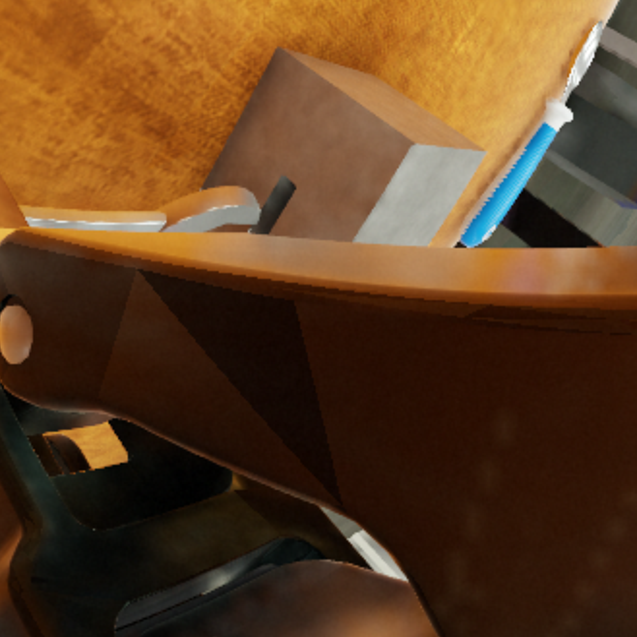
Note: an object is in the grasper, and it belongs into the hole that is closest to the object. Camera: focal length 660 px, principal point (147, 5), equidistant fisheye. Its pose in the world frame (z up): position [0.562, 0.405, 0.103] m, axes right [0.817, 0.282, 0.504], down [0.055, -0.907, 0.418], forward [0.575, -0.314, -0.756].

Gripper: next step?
Roll the object 22° counterclockwise, as seen from its back end. Shift the object 4.0 mm to the far side. Then slide it straight in.
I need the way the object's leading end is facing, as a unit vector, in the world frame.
[0.98, -0.19, 0.00]
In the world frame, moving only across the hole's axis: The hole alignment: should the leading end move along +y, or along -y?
-y
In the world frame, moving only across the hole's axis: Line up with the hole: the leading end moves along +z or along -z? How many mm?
3.1 mm -z
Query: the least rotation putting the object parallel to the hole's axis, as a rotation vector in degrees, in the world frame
[0, 0, 1]
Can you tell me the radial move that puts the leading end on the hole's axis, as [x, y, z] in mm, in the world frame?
[-0.5, -2.5, -3.1]
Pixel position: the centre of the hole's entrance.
(261, 228)
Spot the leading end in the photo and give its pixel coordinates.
(236, 229)
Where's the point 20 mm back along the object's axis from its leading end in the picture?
(173, 229)
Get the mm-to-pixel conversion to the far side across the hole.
3.1
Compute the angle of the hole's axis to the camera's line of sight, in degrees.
39
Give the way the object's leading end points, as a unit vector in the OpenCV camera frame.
[0.75, 0.23, 0.62]
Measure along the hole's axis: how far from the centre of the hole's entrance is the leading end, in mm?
13.9 mm
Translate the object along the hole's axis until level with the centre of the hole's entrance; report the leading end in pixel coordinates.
(273, 227)
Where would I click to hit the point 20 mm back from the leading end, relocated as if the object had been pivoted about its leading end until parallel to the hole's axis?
(172, 230)
